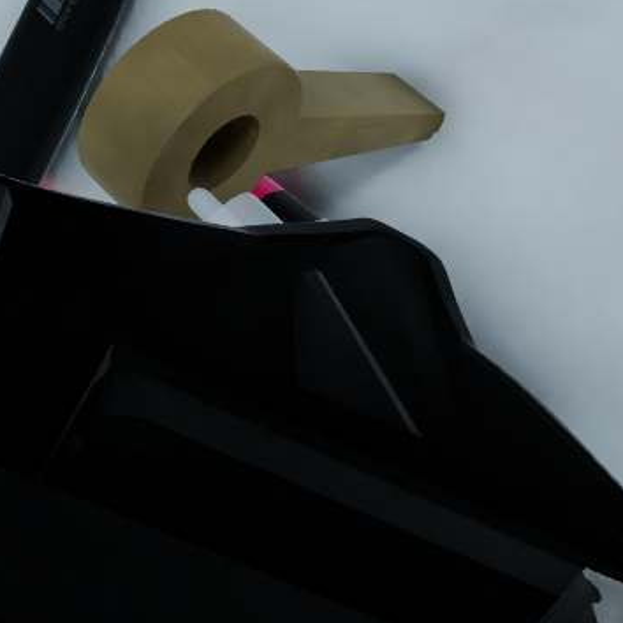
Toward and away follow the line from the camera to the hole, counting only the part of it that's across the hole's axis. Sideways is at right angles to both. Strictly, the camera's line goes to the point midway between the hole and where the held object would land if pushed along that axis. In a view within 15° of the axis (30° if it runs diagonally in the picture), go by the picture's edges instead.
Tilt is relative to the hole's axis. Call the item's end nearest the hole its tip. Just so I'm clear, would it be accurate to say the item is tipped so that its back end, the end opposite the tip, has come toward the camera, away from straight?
No
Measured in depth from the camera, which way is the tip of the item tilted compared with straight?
Toward the camera
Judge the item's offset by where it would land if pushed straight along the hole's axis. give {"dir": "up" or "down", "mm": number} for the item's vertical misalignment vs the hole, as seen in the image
{"dir": "down", "mm": 8}
